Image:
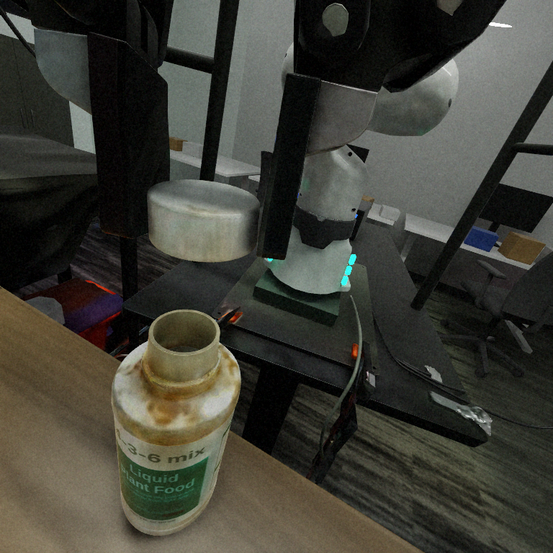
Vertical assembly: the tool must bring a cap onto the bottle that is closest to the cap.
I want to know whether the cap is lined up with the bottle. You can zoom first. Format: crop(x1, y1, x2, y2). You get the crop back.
crop(50, 160, 320, 430)
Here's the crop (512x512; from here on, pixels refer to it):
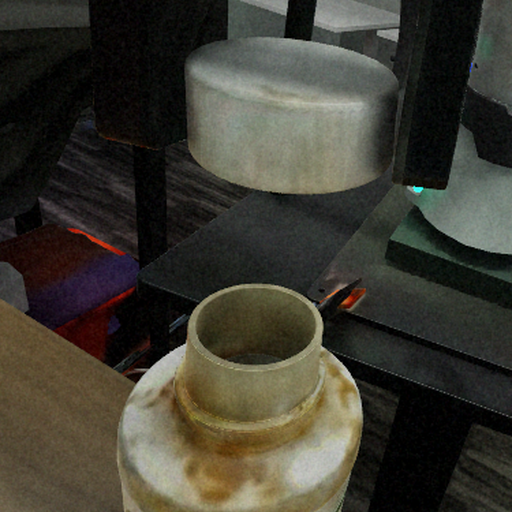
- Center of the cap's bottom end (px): (295, 146)
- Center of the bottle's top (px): (258, 321)
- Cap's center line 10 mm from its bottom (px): (297, 75)
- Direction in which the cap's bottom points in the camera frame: [-0.17, 0.83, 0.53]
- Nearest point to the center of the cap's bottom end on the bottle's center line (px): (273, 143)
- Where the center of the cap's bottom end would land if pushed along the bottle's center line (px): (276, 322)

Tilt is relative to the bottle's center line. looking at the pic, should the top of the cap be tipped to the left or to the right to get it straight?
right

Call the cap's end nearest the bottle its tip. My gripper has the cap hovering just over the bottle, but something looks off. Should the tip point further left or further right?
Further left.

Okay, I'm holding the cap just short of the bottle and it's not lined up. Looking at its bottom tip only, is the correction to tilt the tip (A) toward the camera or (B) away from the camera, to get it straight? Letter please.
A

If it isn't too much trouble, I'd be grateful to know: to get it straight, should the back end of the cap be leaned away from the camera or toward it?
Away
